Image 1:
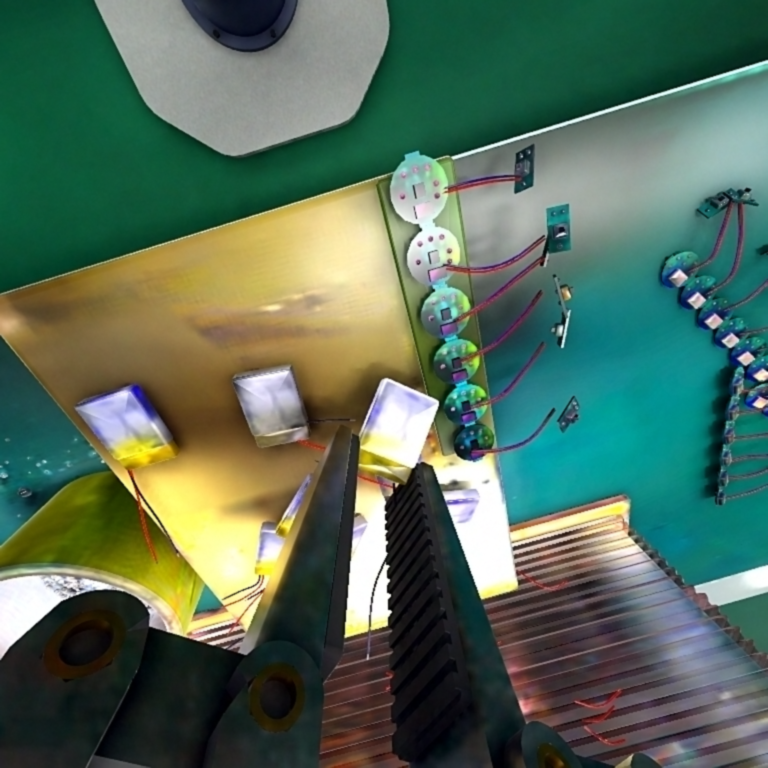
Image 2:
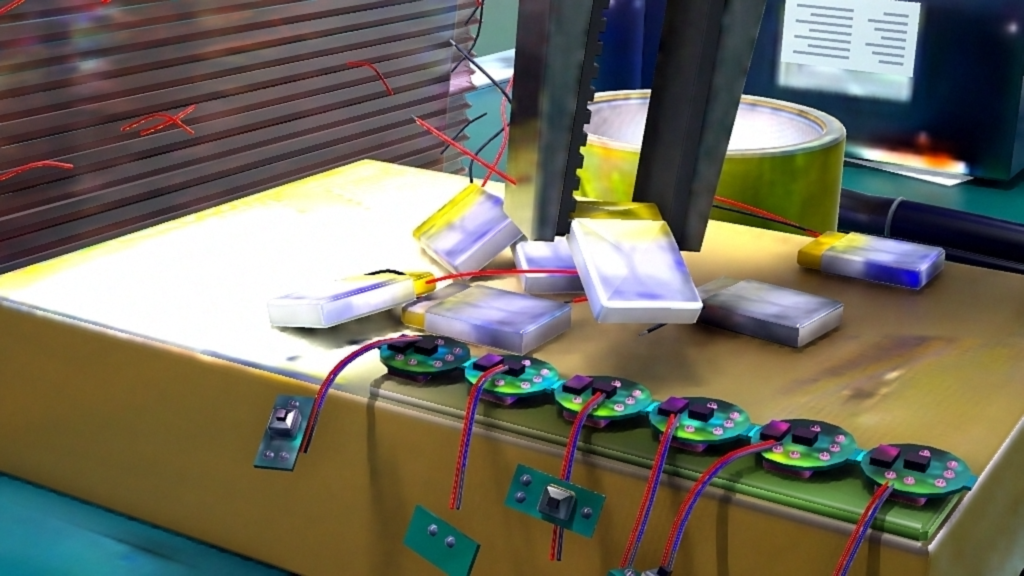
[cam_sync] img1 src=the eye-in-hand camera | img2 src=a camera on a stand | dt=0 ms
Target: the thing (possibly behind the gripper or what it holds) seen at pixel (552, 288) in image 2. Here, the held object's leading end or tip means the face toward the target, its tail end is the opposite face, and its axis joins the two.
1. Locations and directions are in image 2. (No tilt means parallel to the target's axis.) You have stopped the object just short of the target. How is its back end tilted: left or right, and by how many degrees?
Right, 13°
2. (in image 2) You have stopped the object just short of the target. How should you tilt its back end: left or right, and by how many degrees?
Left, 13°
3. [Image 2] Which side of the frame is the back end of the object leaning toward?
Right
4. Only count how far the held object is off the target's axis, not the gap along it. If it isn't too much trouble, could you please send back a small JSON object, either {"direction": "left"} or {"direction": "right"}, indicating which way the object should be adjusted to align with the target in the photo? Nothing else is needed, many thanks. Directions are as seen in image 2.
{"direction": "right"}
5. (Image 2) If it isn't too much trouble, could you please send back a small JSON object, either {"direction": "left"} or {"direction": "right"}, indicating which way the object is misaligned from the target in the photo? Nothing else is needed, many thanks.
{"direction": "left"}
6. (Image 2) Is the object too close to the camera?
Yes.
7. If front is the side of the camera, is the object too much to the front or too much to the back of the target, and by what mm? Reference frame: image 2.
Too much to the front, 26.9 mm.
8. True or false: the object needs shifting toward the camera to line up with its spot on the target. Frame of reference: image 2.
False
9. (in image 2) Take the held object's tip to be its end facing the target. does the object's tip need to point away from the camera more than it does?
no
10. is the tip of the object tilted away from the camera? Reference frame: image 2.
yes
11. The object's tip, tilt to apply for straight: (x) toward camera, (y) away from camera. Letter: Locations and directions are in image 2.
x
